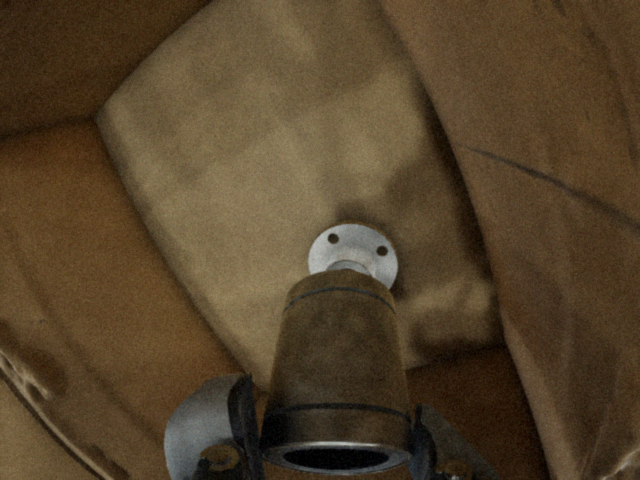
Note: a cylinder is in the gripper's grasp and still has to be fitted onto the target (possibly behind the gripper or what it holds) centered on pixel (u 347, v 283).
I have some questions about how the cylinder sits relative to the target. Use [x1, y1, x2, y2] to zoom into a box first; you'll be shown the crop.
[160, 160, 480, 480]
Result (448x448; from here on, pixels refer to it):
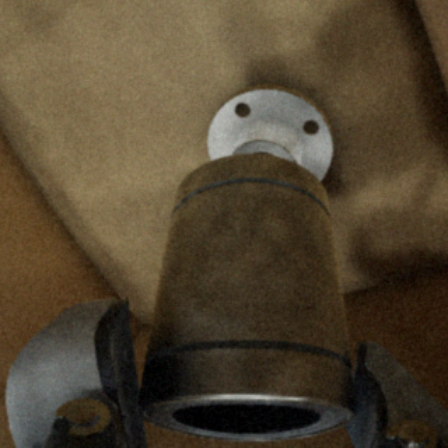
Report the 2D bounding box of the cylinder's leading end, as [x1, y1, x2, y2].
[174, 152, 327, 254]
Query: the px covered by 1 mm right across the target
2.6
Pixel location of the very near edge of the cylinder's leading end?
(270, 153)
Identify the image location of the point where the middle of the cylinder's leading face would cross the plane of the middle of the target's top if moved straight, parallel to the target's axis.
(262, 169)
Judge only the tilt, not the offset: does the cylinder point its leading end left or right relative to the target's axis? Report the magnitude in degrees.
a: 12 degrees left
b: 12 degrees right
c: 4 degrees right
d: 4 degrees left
a
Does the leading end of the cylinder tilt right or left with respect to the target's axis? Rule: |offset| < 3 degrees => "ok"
Left
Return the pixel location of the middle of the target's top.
(262, 173)
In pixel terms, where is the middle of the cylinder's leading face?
(250, 210)
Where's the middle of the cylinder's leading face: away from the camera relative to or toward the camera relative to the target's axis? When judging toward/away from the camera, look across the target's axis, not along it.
Toward
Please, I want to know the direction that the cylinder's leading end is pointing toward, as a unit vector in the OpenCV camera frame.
[0.05, -0.58, 0.81]
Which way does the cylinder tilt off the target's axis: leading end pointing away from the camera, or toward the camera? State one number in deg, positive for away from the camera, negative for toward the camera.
-10
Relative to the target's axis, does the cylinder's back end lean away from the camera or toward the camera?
Away
